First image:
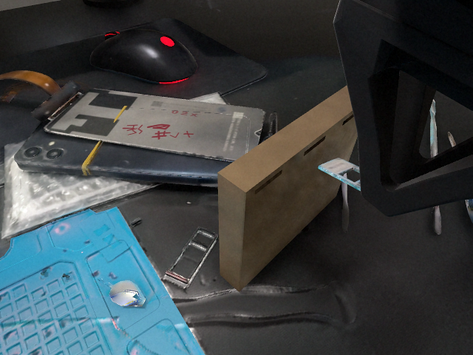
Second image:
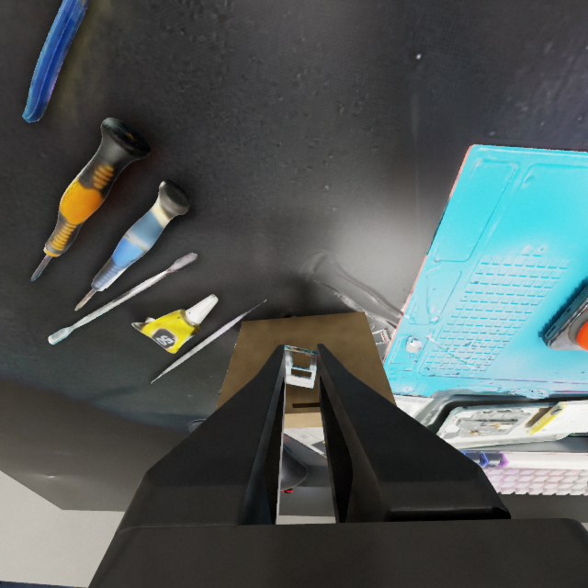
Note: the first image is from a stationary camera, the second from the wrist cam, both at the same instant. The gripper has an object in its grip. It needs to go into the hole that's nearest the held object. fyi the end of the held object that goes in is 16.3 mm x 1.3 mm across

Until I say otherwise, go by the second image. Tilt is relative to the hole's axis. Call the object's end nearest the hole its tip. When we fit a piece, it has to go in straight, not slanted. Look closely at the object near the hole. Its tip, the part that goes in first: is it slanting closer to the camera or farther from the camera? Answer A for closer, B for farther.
B

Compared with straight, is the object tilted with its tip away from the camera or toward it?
It's tilted with its tip away from the camera.

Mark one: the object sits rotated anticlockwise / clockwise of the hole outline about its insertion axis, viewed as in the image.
clockwise

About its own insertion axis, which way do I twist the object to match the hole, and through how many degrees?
Counterclockwise, through 9.9 degrees.

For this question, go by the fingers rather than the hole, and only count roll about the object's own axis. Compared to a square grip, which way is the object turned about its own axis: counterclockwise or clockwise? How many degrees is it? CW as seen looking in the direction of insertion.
Clockwise, 11.8°

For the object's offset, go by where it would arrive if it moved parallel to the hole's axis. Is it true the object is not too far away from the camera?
No

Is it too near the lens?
No

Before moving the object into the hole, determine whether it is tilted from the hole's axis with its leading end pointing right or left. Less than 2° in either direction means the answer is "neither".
Left

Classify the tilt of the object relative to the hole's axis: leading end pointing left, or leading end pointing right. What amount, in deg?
Left, 7.0°

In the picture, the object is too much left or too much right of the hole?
Too much left

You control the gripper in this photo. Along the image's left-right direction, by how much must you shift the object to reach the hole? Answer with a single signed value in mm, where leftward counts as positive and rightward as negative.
-2.3 mm
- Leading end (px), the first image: [327, 162]
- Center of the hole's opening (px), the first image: [314, 145]
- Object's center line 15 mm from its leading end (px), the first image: [354, 175]
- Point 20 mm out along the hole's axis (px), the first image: [353, 166]
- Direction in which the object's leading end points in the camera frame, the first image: [-0.60, -0.43, 0.68]
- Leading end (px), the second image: [299, 385]
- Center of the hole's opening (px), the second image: [307, 405]
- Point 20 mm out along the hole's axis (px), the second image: [303, 383]
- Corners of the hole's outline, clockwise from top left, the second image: [291, 403], [322, 402], [323, 406], [291, 408]
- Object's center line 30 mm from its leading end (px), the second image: [301, 358]
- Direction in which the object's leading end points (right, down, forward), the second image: [-0.02, 0.70, 0.71]
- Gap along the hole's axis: 6.9 mm
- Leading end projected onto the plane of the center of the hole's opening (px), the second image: [300, 392]
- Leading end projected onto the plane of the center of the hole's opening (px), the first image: [315, 155]

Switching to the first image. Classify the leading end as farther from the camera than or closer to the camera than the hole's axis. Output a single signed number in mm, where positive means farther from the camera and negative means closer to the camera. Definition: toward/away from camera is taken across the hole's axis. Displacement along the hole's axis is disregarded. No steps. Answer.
8.2
